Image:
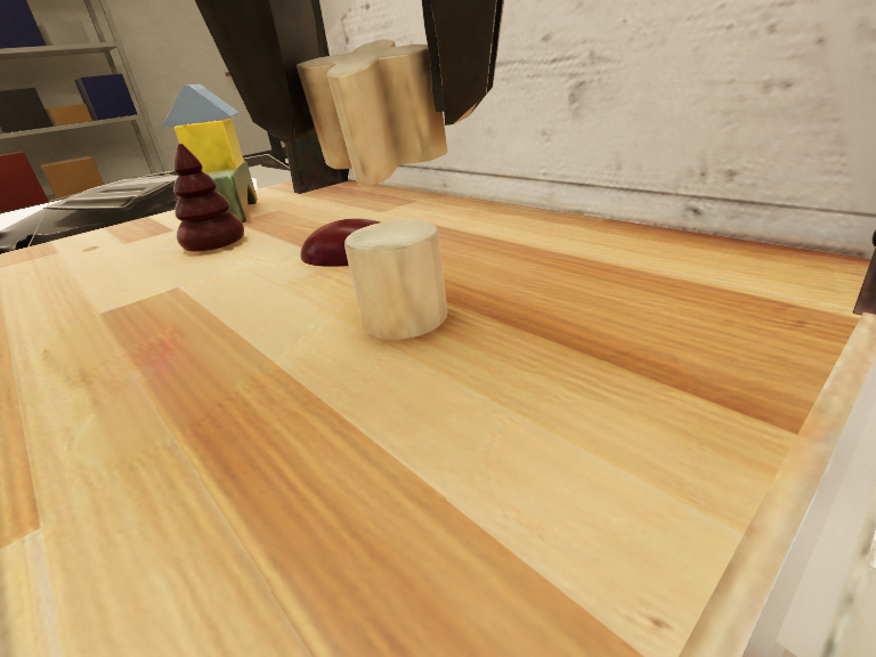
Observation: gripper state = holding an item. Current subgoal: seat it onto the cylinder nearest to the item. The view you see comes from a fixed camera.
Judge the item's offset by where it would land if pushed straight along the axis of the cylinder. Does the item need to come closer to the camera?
No.
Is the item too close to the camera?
Yes.
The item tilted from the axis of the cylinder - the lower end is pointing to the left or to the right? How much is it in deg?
Right, 4°
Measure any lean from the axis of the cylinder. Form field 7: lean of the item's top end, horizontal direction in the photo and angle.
Left, 4°
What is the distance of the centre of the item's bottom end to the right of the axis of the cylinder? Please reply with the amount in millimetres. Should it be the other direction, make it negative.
2
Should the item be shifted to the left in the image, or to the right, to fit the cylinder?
It should be shifted to the left.
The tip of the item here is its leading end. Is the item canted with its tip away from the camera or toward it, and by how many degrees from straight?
Tip away from the camera, 12°
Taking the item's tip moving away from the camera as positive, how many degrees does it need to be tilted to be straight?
-12°
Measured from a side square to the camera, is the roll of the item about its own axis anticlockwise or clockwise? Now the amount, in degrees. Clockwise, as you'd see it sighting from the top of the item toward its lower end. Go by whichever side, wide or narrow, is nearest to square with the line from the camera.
Anticlockwise, 26°
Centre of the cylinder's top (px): (391, 233)
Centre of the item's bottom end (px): (385, 158)
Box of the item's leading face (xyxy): [324, 134, 450, 188]
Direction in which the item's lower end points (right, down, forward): [0.14, 0.75, 0.65]
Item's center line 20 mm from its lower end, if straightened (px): (372, 73)
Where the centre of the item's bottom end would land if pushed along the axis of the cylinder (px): (398, 242)
